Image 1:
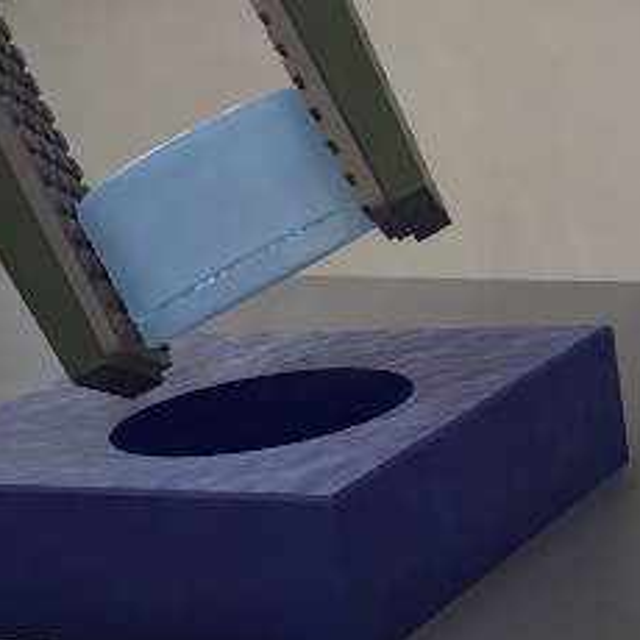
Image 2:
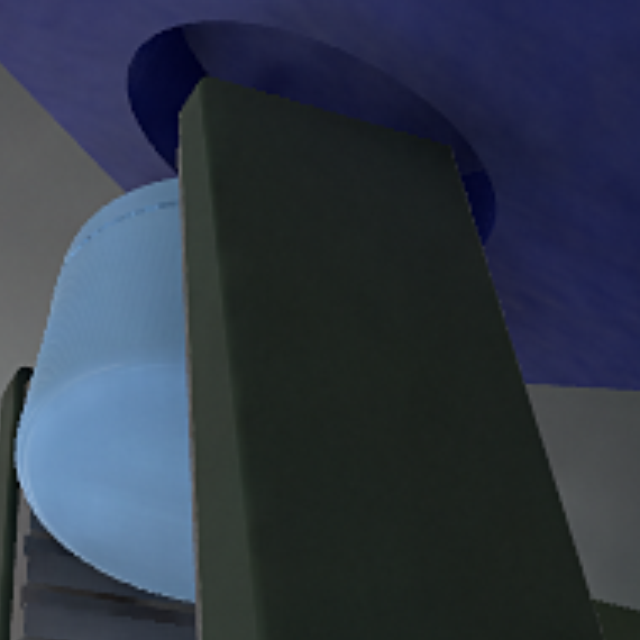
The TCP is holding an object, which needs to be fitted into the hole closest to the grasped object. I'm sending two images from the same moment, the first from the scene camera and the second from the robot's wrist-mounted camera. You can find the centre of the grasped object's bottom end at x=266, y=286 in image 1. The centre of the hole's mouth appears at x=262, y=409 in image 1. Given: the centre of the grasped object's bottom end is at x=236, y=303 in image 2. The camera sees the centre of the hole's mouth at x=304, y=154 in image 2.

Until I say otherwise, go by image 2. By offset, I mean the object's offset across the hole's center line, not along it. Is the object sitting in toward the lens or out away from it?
out
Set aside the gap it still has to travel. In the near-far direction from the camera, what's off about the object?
It's too far from the camera.
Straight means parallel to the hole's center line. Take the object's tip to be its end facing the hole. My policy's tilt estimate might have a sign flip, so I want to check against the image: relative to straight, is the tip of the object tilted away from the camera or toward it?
The tip is tilted away from the camera.
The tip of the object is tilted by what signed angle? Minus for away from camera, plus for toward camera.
-19°
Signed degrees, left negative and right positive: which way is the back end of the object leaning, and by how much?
+12°
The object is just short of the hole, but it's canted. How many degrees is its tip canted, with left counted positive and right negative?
+12°
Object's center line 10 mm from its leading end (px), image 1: x=225, y=212
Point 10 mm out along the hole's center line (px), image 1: x=248, y=329
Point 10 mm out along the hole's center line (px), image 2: x=263, y=245
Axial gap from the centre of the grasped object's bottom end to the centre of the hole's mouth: 14.6 mm
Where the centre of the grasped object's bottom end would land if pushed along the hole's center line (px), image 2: x=297, y=168
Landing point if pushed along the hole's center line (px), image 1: x=287, y=404
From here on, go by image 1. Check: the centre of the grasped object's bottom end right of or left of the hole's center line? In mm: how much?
3.0 mm right
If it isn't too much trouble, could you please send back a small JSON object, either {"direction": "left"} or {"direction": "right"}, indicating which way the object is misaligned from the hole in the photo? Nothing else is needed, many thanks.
{"direction": "right"}
